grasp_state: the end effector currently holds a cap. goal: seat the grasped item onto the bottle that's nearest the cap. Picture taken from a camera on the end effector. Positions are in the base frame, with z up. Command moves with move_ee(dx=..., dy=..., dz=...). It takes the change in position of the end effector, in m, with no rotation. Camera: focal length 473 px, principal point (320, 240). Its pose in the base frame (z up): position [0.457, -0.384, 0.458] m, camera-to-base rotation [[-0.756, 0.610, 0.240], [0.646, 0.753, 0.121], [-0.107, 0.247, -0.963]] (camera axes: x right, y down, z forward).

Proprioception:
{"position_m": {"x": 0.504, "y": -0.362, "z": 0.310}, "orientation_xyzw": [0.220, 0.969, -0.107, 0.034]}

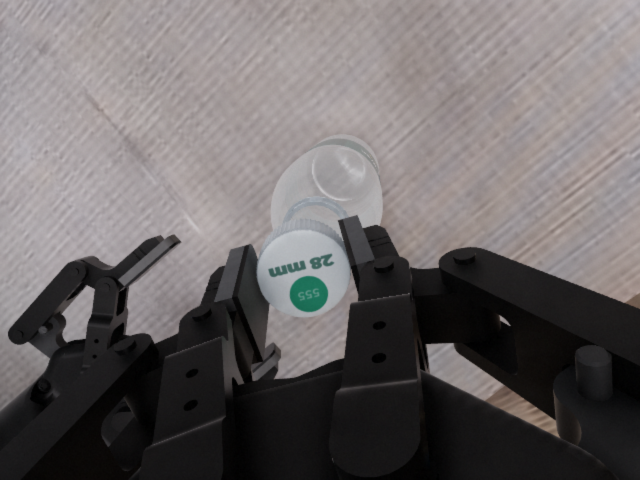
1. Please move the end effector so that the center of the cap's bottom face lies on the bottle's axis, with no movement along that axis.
move_ee(dx=0.002, dy=0.000, dz=0.000)
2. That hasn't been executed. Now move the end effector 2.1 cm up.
move_ee(dx=0.000, dy=0.000, dz=0.021)
